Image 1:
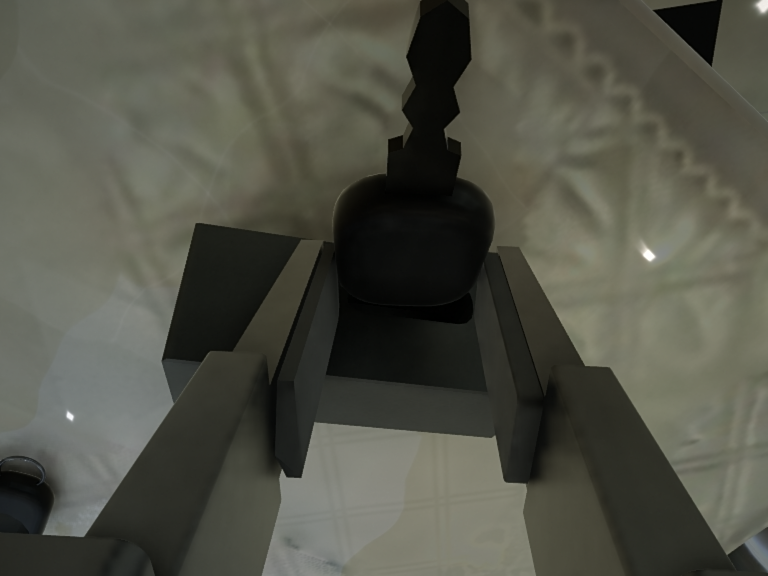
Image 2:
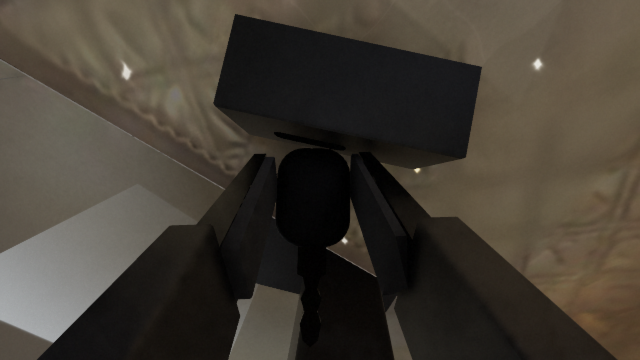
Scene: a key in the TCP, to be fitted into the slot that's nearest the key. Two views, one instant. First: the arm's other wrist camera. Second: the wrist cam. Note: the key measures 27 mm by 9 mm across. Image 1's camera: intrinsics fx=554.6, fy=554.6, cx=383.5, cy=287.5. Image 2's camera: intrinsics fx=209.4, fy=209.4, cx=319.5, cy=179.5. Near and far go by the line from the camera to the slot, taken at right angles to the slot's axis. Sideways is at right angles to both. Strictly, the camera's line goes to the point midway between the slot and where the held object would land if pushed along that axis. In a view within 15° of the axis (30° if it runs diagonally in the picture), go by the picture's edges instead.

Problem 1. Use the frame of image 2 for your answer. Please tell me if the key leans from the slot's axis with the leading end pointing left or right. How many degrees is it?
Left, 10.2°

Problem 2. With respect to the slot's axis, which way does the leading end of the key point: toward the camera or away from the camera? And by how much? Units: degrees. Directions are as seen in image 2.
Away, 5.9°

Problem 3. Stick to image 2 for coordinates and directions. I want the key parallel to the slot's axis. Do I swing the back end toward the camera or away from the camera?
Away

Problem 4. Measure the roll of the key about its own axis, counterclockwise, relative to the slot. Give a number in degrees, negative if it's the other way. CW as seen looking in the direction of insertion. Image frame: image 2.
+0.5

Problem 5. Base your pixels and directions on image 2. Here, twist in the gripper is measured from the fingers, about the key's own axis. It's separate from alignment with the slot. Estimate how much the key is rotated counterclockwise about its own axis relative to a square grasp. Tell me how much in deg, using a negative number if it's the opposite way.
+1.5

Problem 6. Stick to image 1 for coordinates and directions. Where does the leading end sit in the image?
(403, 291)

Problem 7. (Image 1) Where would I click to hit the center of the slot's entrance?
(411, 297)

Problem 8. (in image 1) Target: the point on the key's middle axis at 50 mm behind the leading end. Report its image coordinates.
(429, 121)

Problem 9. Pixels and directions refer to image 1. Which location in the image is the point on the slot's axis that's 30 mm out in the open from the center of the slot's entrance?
(457, 210)

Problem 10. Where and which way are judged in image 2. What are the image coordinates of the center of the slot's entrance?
(310, 141)

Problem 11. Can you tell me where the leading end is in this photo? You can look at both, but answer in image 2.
(314, 149)

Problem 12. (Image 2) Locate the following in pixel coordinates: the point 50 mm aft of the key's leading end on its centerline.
(310, 288)

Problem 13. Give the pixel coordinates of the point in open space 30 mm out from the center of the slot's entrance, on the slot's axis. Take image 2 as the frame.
(293, 218)

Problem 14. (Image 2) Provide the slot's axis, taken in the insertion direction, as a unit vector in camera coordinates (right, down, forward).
[0.21, -0.98, 0.05]

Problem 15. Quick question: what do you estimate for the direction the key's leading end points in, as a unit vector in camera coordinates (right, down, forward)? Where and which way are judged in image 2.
[0.02, -0.99, 0.14]

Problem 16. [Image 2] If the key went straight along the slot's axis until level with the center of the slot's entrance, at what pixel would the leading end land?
(315, 142)

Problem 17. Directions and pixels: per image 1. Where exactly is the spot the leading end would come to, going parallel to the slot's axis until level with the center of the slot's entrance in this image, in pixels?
(400, 297)
